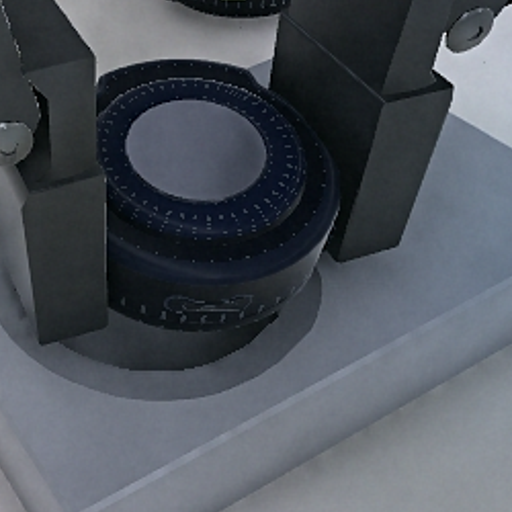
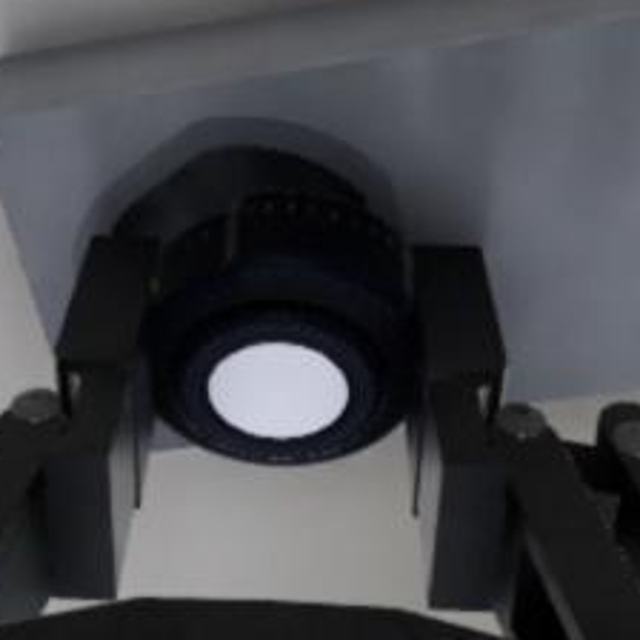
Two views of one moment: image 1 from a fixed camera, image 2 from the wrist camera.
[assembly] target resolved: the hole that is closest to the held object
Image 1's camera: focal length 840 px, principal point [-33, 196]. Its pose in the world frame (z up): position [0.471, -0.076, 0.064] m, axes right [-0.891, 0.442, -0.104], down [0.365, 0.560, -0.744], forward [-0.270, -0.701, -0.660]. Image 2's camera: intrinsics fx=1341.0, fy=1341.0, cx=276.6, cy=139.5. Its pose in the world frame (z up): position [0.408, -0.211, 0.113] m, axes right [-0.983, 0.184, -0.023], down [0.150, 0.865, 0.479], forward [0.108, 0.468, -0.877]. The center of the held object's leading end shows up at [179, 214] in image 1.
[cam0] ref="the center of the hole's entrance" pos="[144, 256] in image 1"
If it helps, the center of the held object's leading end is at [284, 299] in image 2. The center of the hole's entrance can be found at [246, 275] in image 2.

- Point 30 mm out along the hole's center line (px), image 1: [155, 30]
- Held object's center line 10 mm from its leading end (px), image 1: [191, 154]
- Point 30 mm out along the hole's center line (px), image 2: [231, 466]
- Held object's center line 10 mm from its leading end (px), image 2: [281, 370]
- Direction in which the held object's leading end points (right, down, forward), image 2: [0.04, -0.61, 0.79]
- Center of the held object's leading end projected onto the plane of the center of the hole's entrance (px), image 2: [285, 273]
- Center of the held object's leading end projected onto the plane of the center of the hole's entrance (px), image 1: [176, 244]
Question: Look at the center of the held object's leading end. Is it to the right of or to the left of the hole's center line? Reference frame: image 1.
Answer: Right
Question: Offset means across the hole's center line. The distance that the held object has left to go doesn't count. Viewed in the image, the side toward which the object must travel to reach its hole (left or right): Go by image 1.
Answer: Left
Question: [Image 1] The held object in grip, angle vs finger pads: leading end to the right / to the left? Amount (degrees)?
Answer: 0°
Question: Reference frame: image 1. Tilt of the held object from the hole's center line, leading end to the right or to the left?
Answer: Left
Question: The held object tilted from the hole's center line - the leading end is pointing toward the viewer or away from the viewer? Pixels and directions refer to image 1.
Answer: Away
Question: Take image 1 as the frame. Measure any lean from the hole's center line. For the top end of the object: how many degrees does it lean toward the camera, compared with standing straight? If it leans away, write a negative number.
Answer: +8°
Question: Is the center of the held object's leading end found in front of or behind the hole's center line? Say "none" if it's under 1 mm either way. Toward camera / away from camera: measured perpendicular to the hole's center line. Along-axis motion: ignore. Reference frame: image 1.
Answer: Behind
